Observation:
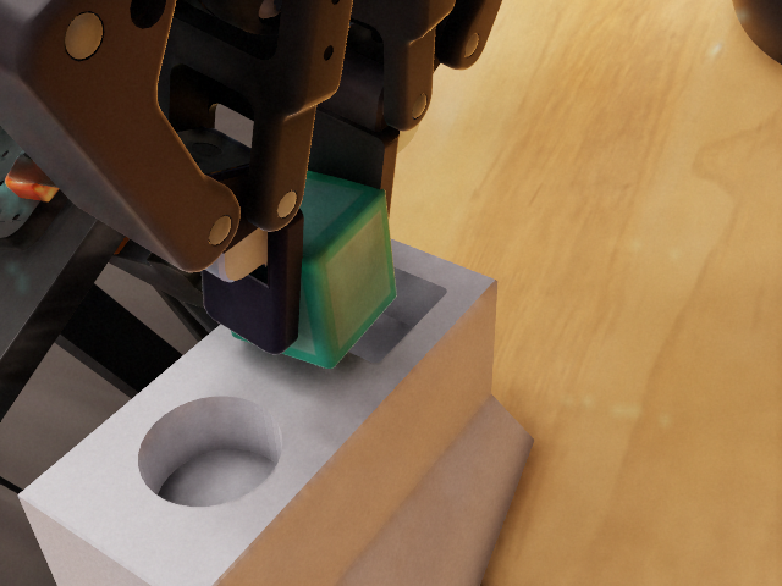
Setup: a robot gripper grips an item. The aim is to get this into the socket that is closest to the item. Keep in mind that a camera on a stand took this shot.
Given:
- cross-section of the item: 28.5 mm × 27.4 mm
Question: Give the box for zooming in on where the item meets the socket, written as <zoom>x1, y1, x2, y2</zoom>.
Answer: <zoom>160, 90, 570, 500</zoom>
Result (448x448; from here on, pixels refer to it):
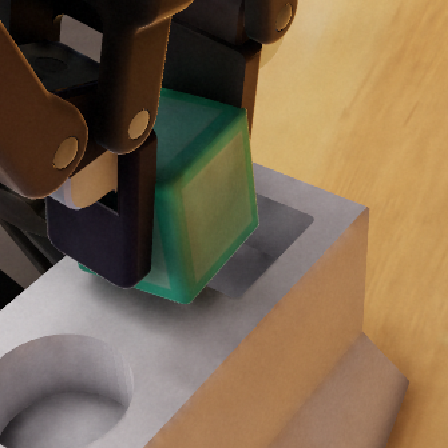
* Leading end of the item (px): (170, 247)
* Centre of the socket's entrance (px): (222, 232)
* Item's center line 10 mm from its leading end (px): (163, 209)
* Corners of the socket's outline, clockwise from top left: (125, 247), (209, 174), (317, 217), (237, 300)
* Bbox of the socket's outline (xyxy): [125, 174, 317, 300]
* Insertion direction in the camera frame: [0.03, 0.76, 0.65]
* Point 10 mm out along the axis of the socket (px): (220, 196)
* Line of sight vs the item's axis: 52 degrees
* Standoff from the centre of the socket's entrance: 3.3 mm
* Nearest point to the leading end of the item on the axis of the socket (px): (221, 220)
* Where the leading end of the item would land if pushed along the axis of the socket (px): (171, 259)
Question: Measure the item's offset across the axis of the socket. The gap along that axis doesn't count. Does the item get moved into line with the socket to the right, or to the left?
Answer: right
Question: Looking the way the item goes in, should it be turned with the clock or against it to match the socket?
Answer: With it
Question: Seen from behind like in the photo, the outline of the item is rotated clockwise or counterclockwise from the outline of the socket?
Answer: counterclockwise
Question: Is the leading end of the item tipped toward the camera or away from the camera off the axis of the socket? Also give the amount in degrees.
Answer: 3 degrees toward
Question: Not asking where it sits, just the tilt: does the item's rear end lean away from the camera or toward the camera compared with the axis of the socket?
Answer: Away
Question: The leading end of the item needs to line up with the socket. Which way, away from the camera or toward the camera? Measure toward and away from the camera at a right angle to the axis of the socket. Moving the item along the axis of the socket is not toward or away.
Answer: Away
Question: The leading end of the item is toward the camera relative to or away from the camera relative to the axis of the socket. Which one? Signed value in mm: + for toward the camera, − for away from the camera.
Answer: 7.2
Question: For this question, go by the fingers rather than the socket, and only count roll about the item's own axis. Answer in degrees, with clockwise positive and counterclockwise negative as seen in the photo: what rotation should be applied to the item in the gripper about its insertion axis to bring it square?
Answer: +5°
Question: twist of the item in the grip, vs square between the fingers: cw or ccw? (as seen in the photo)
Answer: ccw
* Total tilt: 5 degrees
